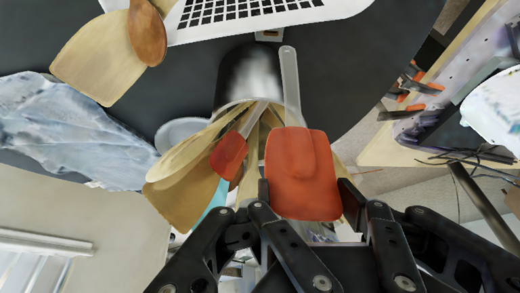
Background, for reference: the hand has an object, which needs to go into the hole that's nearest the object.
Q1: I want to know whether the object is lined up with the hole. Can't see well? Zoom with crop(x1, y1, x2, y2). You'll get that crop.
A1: crop(220, 0, 320, 100)
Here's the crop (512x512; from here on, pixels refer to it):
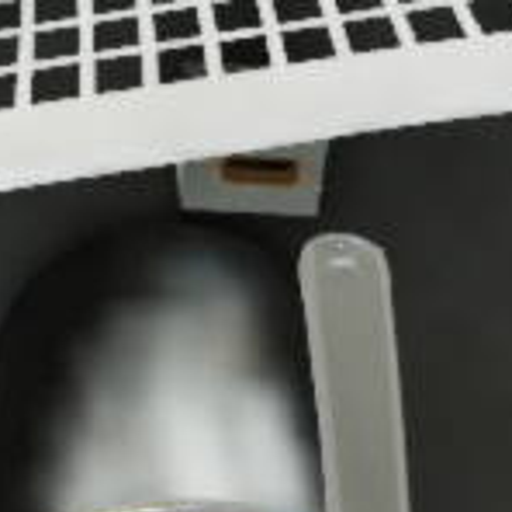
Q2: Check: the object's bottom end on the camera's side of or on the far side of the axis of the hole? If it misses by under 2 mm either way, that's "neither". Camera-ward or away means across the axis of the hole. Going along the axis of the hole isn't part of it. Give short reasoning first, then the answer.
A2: Leading end at [339, 240], hole at [260, 171]
Gap along the axis ≈ 35.5 mm
Pushed straight in, it lands at [322, 182]
Its miss has a component of 31.3 px away from the camera
Scale that way ≈ 3.39 px/mm
Offset = 31.3 / 3.39 = 9.2 mm
Final answer: far side
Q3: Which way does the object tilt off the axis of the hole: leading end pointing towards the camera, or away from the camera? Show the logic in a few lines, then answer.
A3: Leading end at [339, 240]
50 mm back along its center line: [351, 334]
If it were straight, that would be at [368, 338]
The difference has a component of 9.0 px towards the camera
At about 3.56 px/mm, that's 9.0 / 3.56 = 2.5 mm
Its rear end leans asin(2.5 / 50) = 3° that way, so its leading end points away from the camera
Final answer: away
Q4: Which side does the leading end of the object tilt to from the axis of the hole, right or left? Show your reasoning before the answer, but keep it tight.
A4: Leading end at [339, 240]
50 mm back along its center line: [351, 334]
If it were straight, that would be at [368, 338]
The difference has a component of 15.8 px left
At about 4.11 px/mm, that's 15.8 / 4.11 = 3.8 mm
Its rear end leans asin(3.8 / 50) = 4° that way, so its leading end points right
Final answer: right
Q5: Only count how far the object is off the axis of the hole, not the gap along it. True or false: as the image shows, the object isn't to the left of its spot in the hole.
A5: True
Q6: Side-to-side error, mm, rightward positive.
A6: 16.7 mm
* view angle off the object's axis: 25°
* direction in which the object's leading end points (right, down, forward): [0.02, -0.76, 0.64]
